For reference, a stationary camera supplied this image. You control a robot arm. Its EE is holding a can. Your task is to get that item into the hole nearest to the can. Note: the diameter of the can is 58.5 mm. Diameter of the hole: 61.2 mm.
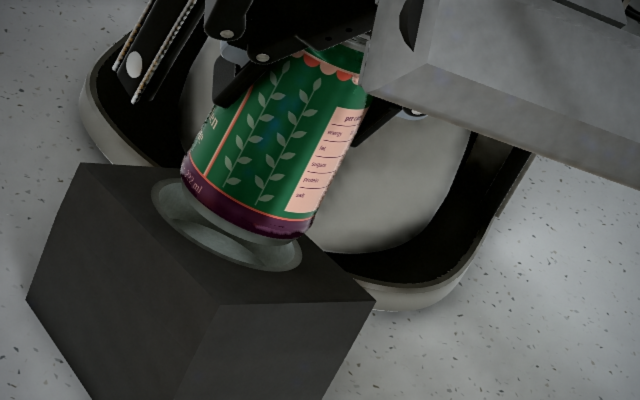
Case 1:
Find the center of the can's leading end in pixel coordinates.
(238, 209)

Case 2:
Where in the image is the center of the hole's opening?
(227, 223)

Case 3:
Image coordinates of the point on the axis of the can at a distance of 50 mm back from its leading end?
(292, 106)

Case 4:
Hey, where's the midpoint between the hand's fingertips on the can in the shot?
(279, 111)

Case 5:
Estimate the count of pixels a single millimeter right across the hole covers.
2.4

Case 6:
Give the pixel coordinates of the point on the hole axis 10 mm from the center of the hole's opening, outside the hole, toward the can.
(237, 203)

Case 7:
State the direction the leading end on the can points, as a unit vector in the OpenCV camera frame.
[-0.44, 0.81, 0.38]

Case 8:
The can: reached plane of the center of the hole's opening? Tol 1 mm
no

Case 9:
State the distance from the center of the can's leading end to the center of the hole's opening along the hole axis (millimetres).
9.7 mm

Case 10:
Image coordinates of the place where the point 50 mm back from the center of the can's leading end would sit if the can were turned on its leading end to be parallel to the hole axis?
(291, 104)

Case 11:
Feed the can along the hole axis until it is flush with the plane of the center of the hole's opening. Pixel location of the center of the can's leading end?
(228, 228)

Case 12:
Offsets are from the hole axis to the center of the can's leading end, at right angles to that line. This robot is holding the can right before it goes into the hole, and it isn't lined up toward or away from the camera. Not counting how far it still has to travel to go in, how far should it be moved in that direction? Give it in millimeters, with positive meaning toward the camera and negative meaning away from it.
-4.2 mm

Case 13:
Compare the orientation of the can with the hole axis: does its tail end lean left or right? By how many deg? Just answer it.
right, 1°

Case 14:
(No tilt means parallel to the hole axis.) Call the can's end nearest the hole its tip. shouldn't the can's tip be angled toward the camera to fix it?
yes

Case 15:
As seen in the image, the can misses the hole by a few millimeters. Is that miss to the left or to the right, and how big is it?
To the right, 1.5 mm

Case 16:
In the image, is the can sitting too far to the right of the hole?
Yes
